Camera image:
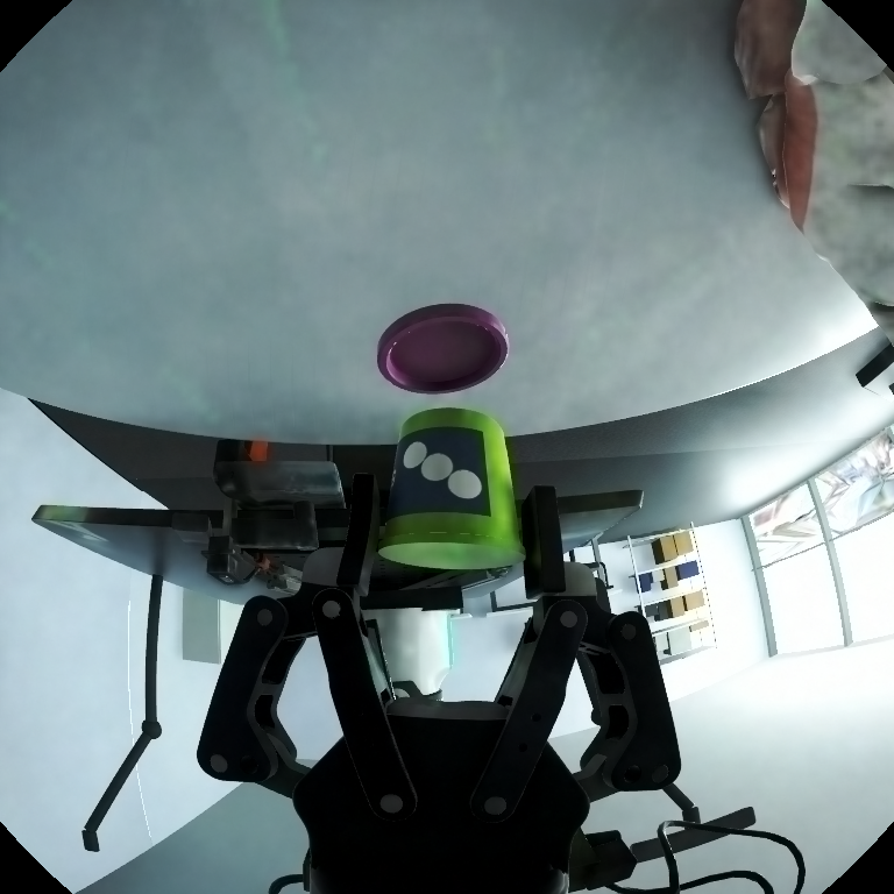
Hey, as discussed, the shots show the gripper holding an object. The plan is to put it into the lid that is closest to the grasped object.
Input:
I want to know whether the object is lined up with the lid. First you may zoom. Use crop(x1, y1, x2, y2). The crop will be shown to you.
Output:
crop(270, 220, 650, 600)
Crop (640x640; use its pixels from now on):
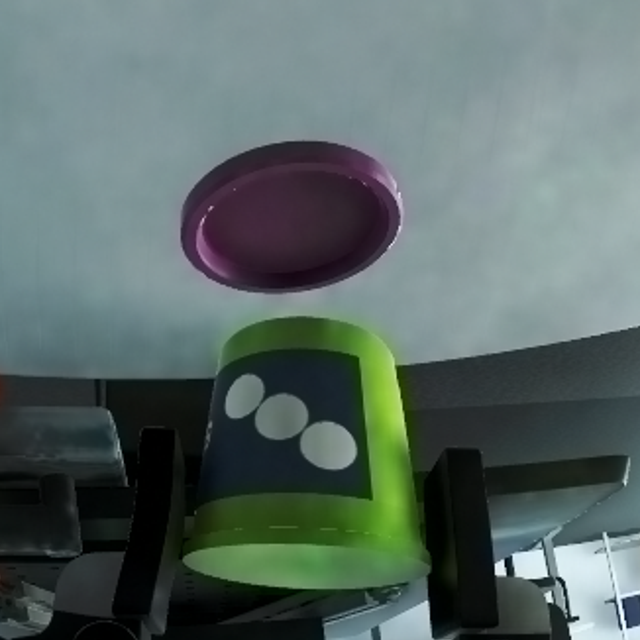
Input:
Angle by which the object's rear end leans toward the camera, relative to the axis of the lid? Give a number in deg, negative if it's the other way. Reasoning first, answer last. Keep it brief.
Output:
If it were straight, the object would be seen about 62° from end-on
It's seen about 61° from end-on
Its rear end leans 62 - 61 = 1° toward the camera, so its leading end points away from the camera
=> 1
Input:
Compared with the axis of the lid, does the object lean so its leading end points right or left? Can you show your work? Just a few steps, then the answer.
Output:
Leading end at (306, 358)
30 mm back along its center line: (300, 490)
If it were straight, that would be at (322, 489)
The difference has a component of 21.8 px left
At about 5.0 px/mm, that's 21.8 / 5.0 = 4.4 mm
Its rear end leans asin(4.4 / 30) = 8° that way, so its leading end points right
=> Right
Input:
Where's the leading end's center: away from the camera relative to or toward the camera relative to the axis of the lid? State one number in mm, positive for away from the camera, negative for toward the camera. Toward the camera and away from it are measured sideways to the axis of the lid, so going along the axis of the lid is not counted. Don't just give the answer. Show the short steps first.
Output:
Leading end at (306, 358), lid at (293, 236)
Gap along the axis ≈ 26.4 mm
Pushed straight in, it lands at (294, 261)
Its miss has a component of 24.8 px away from the camera
Scale that way ≈ 2.6 px/mm
Offset = 24.8 / 2.6 = 9.5 mm
=> 9.5
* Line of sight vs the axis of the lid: 52°
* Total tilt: 8°
